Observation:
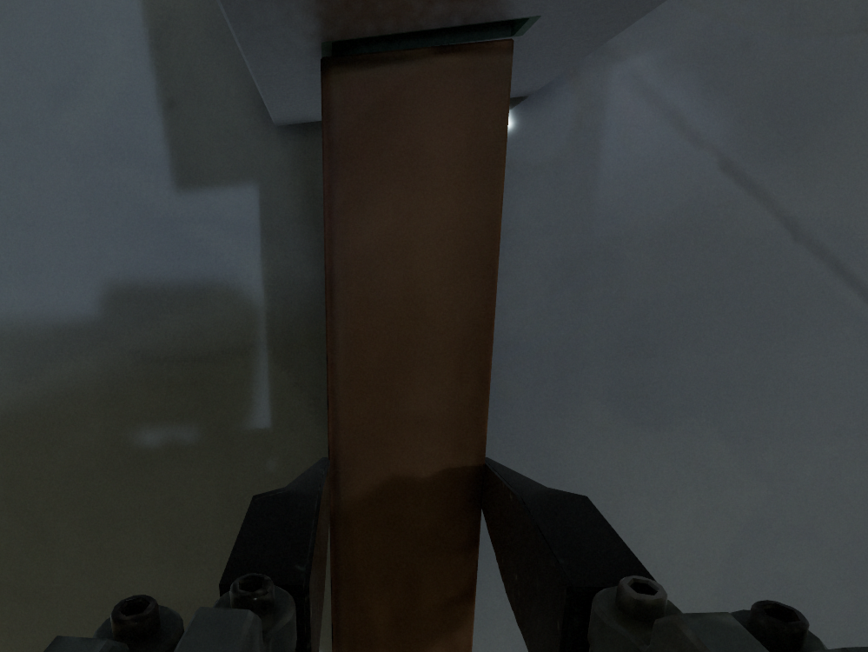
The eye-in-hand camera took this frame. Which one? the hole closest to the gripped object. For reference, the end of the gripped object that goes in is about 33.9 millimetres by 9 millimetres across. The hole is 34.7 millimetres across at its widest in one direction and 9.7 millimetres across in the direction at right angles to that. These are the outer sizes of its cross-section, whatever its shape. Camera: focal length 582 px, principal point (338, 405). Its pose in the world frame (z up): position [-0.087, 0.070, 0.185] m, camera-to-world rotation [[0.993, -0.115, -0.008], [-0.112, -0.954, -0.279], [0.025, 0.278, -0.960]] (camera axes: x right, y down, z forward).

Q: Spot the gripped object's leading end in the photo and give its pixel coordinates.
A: (415, 50)
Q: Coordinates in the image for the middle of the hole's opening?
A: (426, 38)
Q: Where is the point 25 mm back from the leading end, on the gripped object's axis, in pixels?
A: (412, 195)
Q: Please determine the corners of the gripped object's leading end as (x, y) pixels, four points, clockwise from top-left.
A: (320, 48), (514, 37), (507, 51), (328, 61)
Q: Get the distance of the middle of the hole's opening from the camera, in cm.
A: 12.6 cm
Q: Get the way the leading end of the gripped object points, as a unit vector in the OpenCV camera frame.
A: [-0.02, -0.95, -0.30]
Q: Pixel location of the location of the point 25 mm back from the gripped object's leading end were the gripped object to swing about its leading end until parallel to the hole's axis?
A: (425, 194)
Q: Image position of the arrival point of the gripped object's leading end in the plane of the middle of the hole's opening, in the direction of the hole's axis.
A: (415, 40)
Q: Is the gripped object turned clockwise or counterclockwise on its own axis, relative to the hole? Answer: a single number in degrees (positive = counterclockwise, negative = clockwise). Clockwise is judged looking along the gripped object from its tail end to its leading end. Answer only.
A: 9
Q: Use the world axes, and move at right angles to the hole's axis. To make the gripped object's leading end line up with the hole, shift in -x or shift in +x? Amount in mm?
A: 2.1 mm +x
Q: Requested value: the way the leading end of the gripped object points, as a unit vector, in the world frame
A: [0.10, 1.00, 0.03]
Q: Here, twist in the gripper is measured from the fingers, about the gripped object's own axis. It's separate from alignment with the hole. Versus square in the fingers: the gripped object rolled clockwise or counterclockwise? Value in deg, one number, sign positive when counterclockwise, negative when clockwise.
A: 6
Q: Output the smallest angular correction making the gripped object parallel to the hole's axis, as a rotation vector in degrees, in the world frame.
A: [-1, 0, 6]
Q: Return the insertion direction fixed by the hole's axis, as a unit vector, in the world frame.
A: [0.00, 1.00, 0.00]
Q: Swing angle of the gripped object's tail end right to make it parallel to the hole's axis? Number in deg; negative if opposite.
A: 6
